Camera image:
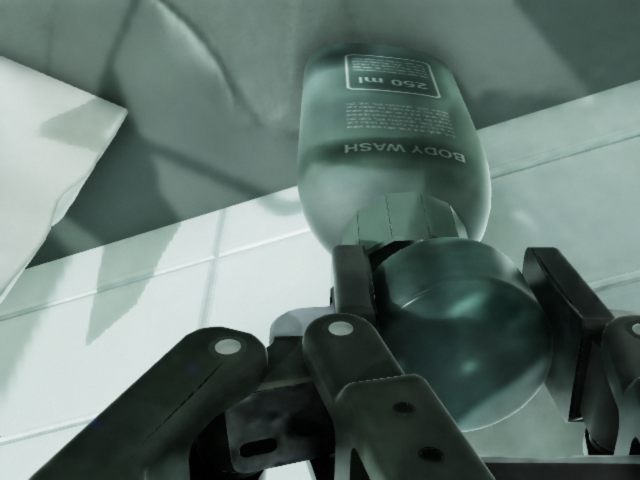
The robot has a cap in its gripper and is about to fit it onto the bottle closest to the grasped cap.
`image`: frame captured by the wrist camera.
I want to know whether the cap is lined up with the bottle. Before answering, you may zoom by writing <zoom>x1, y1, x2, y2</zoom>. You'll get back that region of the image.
<zoom>300, 180, 600, 480</zoom>
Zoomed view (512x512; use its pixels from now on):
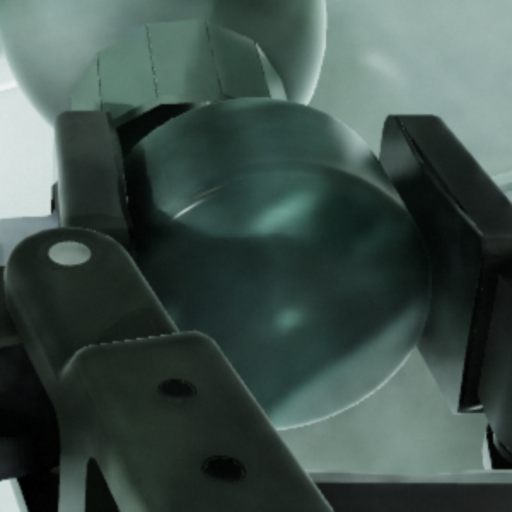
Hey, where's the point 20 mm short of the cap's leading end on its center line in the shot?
(273, 296)
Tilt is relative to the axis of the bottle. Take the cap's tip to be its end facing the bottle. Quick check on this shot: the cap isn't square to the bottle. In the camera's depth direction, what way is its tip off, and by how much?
Away from the camera, 10.7°
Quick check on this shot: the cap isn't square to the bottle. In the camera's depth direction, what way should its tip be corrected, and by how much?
Toward the camera, 10.7°
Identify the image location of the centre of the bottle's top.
(189, 188)
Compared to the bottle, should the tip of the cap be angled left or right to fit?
Right.
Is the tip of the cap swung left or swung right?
It's swung left.
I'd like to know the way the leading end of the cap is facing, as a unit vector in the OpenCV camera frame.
[-0.02, -0.38, 0.92]
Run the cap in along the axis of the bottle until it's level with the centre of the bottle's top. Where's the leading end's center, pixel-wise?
(231, 166)
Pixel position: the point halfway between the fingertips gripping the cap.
(238, 175)
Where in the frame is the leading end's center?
(243, 216)
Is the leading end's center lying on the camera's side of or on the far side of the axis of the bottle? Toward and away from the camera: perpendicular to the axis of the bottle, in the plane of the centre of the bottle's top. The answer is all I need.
camera's side
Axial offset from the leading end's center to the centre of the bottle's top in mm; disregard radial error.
11 mm
